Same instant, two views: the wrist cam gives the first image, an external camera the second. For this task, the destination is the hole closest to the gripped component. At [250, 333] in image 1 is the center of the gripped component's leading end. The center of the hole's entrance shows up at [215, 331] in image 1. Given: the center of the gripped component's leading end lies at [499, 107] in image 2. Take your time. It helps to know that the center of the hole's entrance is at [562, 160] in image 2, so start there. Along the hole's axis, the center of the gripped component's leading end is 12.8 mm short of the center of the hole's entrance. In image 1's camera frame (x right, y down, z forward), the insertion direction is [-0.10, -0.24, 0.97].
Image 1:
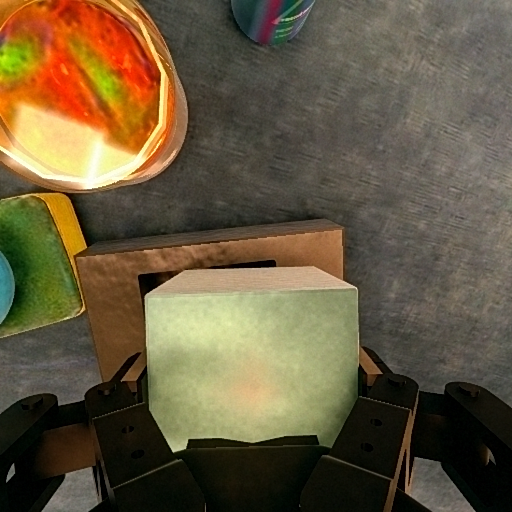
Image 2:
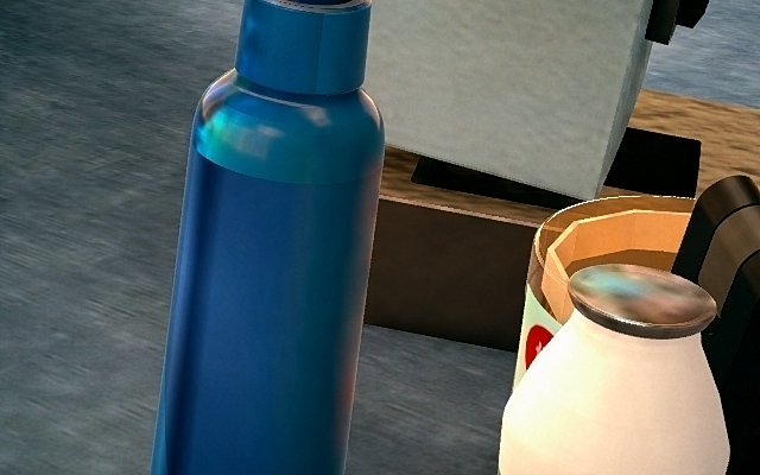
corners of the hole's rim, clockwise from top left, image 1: [135, 274], [275, 259], [284, 380], [158, 397]
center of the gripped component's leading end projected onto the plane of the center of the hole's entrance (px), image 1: [249, 323]
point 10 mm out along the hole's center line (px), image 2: [568, 127]

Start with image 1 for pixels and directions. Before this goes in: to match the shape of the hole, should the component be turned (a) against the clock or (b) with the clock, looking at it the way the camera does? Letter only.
a

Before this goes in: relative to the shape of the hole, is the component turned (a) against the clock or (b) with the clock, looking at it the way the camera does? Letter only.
b
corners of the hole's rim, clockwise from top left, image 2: [449, 94], [702, 140], [690, 234], [409, 182]

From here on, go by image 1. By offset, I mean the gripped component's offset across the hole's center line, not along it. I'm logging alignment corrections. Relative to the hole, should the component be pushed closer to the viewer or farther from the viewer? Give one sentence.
It should be pushed farther from the viewer.

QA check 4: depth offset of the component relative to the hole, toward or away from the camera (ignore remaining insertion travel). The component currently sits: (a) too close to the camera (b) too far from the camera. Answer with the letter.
a
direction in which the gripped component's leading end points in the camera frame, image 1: [-0.02, -0.05, 1.00]

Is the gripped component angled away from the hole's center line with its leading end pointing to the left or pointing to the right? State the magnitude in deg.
right, 4 degrees

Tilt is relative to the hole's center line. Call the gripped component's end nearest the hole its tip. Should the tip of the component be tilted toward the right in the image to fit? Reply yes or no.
no
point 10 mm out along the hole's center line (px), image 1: [214, 339]

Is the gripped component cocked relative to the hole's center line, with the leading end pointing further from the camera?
yes
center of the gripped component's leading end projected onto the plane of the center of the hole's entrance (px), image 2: [492, 150]

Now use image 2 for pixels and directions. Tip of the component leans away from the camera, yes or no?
Yes

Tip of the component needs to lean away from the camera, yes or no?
No

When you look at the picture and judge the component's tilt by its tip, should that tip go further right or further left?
The tip should go further right.
